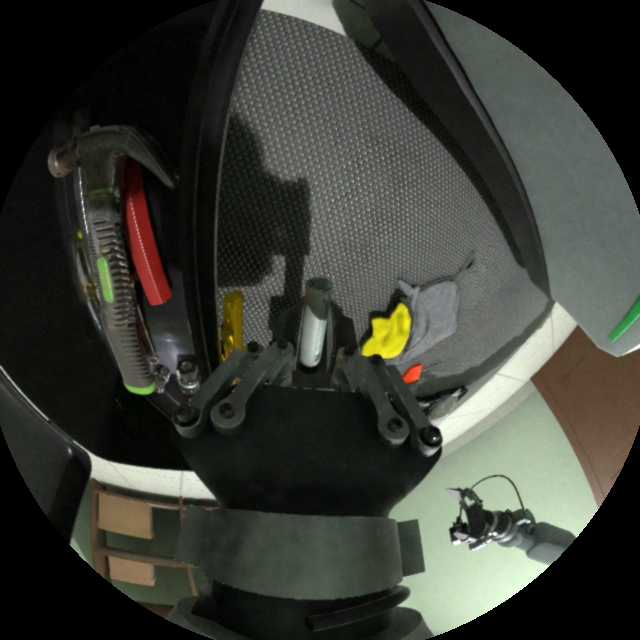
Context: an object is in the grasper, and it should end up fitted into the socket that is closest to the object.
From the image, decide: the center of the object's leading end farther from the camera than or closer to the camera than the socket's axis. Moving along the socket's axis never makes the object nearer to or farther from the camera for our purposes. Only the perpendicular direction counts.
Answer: farther
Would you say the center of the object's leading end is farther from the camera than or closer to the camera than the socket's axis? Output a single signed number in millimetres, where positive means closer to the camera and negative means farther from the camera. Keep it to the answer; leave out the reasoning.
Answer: -5
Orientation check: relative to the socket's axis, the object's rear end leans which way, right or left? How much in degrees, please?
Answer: 5.2° left
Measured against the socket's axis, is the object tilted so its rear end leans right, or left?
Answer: left
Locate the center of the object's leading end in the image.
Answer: (309, 359)
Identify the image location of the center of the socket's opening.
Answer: (308, 364)
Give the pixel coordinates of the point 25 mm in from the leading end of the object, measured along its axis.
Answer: (312, 337)
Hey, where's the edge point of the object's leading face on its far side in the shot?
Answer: (311, 351)
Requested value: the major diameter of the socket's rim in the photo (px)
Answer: 23
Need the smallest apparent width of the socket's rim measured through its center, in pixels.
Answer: 17
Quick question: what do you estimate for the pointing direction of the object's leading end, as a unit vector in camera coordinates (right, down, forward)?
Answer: [-0.12, 0.78, 0.62]
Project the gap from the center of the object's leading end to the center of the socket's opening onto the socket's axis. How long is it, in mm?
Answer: 2 mm
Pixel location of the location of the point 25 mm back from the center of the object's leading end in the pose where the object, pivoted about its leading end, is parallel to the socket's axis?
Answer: (315, 338)
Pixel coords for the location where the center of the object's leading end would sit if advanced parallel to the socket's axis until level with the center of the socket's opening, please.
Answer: (309, 360)
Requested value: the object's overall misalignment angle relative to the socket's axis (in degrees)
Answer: 5.2
